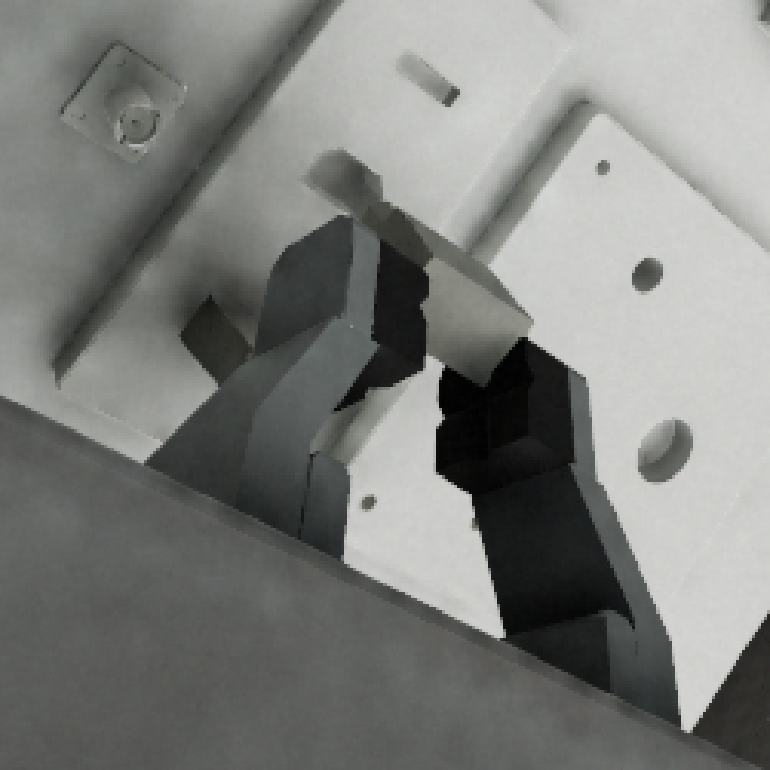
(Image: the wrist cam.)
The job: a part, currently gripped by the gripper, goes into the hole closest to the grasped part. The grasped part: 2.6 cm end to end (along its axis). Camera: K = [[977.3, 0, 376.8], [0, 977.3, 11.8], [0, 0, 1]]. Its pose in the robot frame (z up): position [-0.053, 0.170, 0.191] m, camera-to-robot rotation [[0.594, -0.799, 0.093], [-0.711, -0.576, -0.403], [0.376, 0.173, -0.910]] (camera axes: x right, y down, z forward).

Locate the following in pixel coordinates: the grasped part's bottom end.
(399, 238)

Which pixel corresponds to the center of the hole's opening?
(347, 183)

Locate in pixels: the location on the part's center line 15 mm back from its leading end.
(431, 283)

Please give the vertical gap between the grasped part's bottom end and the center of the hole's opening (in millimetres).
36.8

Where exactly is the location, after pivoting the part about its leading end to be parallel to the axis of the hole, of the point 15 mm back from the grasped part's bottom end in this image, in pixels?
(438, 275)

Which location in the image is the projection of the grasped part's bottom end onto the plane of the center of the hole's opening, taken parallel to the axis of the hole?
(326, 167)

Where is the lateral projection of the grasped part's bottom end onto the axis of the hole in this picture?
(423, 255)

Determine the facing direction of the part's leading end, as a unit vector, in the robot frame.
[0.10, -0.01, -0.99]

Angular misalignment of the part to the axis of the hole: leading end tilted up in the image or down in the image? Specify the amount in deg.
4 degrees up

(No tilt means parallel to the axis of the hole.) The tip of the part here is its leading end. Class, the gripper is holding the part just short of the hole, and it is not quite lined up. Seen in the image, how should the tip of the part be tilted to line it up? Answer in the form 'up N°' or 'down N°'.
down 4°

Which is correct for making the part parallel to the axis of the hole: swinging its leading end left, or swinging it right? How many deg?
4 degrees left

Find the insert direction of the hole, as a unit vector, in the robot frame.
[0.00, 0.00, -1.00]

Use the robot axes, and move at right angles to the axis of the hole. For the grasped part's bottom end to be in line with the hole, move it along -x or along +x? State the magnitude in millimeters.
0.1 mm -x

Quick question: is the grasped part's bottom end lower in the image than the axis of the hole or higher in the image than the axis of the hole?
higher

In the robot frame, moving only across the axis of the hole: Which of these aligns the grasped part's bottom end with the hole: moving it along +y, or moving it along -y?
-y

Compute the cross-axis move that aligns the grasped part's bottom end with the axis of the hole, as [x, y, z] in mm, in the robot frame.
[-0.1, -5.9, 0.0]

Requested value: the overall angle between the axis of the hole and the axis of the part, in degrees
6
